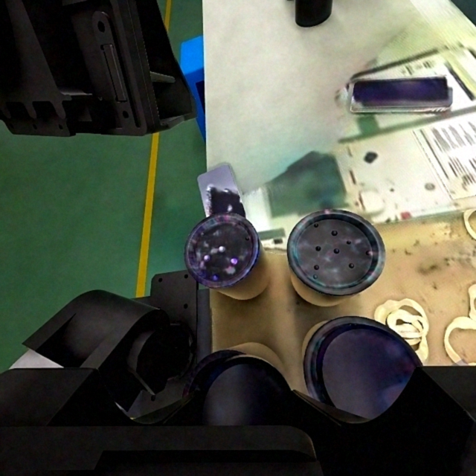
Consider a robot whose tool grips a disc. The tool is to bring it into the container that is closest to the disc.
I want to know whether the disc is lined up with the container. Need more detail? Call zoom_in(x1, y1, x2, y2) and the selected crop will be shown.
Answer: zoom_in(110, 226, 360, 476)
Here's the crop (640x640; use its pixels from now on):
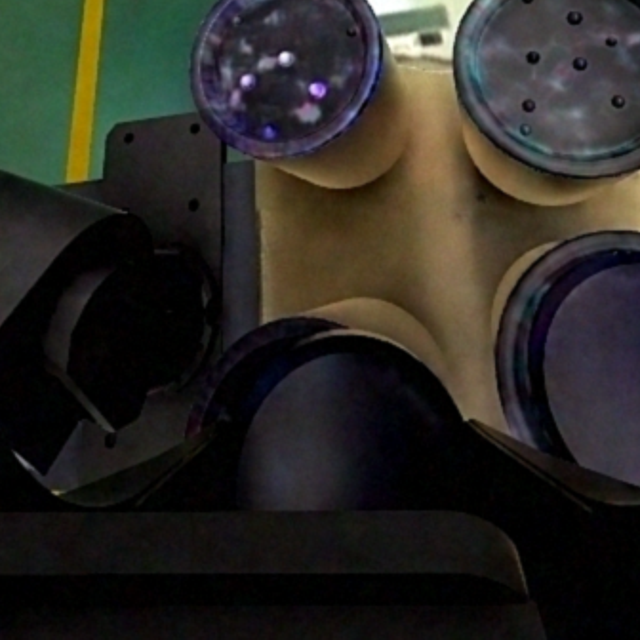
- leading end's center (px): (348, 459)
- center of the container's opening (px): (300, 467)
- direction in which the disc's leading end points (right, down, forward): [0.00, 0.40, 0.92]
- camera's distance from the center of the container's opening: 19.1 cm
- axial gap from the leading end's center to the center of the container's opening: 8.7 mm
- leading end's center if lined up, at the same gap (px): (290, 479)
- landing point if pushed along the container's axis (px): (355, 449)
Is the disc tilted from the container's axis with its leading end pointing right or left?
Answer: left
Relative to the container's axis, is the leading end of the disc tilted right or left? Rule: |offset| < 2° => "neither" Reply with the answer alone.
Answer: left
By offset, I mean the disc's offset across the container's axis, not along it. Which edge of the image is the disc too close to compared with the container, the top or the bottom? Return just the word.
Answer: top
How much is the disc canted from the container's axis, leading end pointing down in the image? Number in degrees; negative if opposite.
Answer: 1.1
